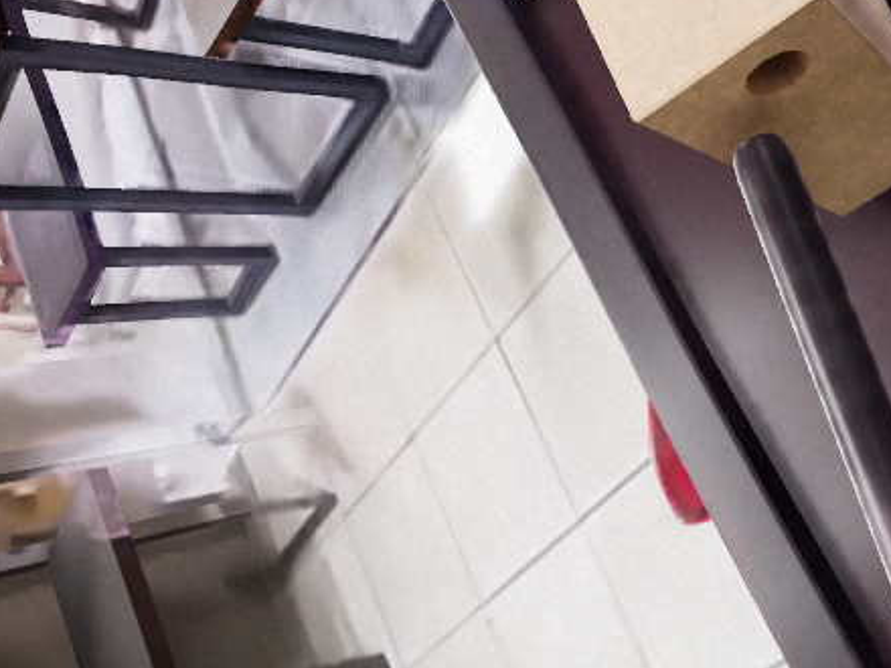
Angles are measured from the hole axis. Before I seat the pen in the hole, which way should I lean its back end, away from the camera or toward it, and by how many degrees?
Toward the camera, by 3 degrees.
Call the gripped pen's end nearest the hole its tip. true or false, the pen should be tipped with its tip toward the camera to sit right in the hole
false
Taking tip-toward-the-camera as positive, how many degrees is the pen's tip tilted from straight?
3 degrees
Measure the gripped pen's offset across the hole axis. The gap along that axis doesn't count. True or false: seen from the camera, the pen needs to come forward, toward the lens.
True
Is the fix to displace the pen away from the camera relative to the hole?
No
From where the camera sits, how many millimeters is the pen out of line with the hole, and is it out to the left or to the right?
7.2 mm, to the left
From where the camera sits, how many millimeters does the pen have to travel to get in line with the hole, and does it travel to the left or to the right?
7.2 mm, to the right
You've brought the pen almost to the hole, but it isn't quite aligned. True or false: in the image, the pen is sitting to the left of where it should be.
True
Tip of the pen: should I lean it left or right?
Left.
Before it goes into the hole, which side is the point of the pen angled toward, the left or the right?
It's angled toward the right.
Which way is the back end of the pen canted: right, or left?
It's canted left.
